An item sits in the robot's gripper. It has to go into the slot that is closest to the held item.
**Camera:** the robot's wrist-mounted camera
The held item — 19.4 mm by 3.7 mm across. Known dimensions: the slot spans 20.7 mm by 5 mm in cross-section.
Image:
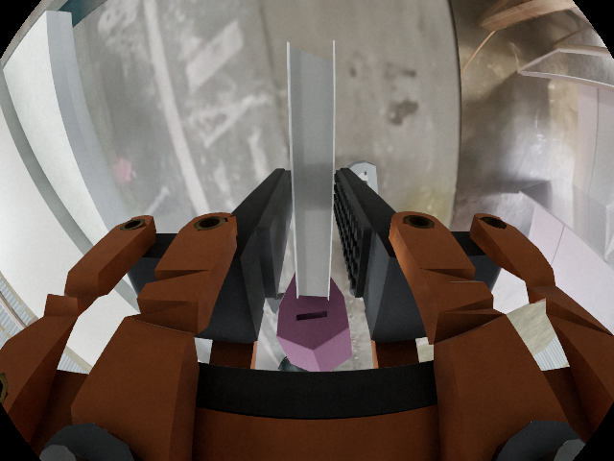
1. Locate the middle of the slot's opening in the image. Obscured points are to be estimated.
[311, 315]
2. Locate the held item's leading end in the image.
[313, 297]
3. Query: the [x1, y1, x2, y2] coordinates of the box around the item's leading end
[297, 294, 329, 300]
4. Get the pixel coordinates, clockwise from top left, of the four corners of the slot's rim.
[296, 314], [326, 310], [327, 316], [295, 320]
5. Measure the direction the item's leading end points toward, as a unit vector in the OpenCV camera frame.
[0.02, 0.87, 0.49]
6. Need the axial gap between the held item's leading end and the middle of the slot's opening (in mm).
16.1 mm
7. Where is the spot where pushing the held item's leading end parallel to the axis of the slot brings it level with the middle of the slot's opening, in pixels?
[317, 313]
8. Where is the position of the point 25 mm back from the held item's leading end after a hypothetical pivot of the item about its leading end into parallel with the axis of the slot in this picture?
[305, 266]
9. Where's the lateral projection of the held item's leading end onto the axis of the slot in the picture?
[306, 300]
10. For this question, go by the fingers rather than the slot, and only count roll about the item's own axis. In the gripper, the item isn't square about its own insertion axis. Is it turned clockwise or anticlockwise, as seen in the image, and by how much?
clockwise, 5°
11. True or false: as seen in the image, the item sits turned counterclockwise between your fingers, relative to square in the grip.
False
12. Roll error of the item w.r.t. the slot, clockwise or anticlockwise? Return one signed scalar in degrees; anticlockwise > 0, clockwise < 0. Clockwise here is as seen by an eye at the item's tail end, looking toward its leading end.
-7
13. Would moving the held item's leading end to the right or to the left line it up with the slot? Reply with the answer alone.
Left
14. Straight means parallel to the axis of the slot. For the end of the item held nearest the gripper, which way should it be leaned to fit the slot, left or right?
left
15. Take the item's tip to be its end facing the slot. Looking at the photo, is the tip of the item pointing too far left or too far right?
It's pointing too far left.
